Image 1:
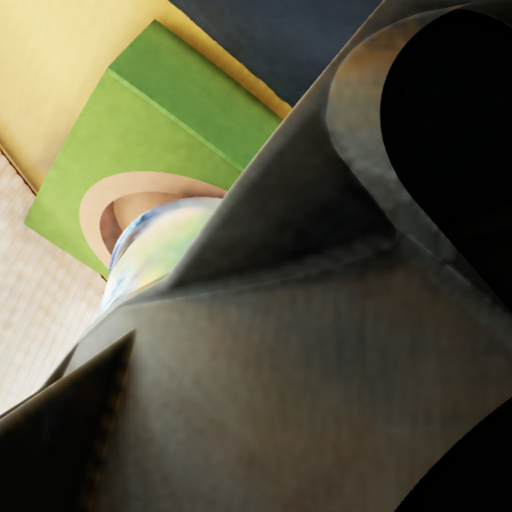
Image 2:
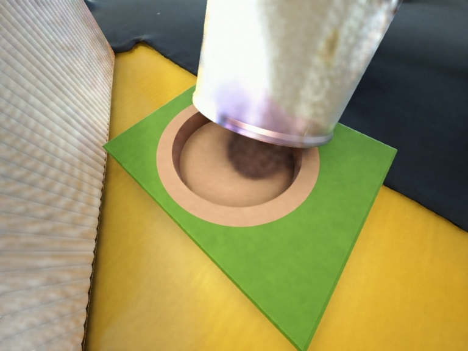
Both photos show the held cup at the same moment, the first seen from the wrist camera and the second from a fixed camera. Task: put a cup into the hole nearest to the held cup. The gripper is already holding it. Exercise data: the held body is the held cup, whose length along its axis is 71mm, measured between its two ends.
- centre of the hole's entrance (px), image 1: (189, 262)
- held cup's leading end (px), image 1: (210, 289)
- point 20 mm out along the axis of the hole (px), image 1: (171, 309)
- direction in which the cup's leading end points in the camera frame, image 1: [0.06, -0.44, 0.90]
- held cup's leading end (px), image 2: (260, 112)
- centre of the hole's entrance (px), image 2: (235, 144)
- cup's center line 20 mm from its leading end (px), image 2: (276, 62)
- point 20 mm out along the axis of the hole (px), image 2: (234, 114)
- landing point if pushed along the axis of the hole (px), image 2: (257, 132)
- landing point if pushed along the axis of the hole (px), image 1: (222, 255)

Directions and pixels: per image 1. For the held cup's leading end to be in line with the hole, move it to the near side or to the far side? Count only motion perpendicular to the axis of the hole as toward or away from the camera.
far side

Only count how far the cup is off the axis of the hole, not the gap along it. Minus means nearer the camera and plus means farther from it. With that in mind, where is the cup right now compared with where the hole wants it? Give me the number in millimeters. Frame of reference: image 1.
-11.4 mm

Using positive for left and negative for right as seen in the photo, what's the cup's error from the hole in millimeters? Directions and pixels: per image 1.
-9.8 mm

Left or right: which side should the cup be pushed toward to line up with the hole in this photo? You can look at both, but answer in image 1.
left

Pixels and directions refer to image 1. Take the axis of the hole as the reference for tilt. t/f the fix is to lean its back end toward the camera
false

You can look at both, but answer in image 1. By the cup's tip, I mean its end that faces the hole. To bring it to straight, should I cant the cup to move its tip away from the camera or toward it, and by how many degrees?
Tip toward the camera, 25°

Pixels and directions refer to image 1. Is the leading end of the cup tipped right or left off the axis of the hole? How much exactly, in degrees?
6 degrees left

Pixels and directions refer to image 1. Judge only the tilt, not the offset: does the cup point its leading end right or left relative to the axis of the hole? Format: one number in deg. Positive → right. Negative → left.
-6

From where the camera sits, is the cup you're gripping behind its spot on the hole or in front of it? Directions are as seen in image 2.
Behind

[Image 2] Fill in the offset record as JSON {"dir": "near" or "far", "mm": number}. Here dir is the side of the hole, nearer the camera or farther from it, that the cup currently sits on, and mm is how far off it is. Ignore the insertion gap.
{"dir": "far", "mm": 9.2}
